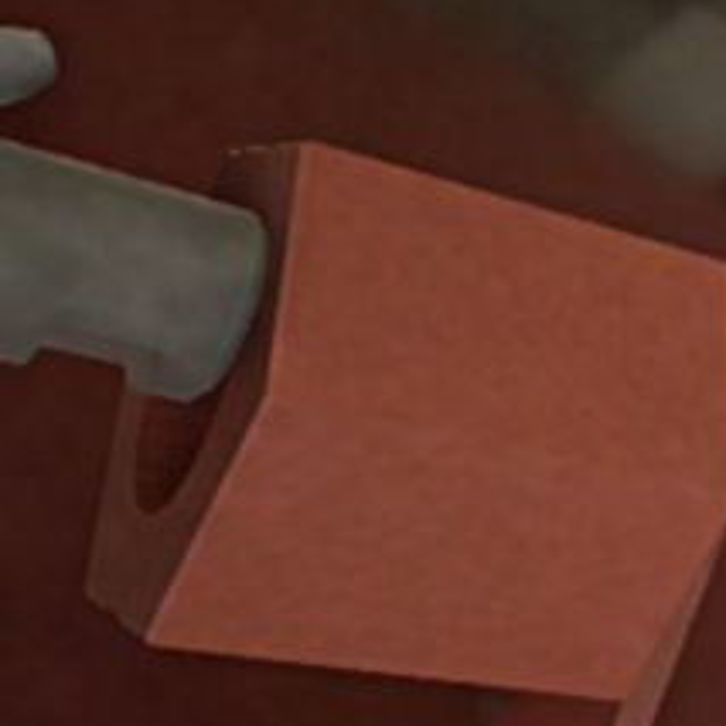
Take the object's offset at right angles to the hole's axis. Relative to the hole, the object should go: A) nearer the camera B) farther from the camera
B
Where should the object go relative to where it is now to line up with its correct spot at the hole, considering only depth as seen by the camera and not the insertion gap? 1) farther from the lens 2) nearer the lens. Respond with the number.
1
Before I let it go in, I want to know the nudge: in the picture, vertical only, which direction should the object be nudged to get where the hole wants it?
Down
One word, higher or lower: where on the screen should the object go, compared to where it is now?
lower
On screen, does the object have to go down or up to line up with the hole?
Down
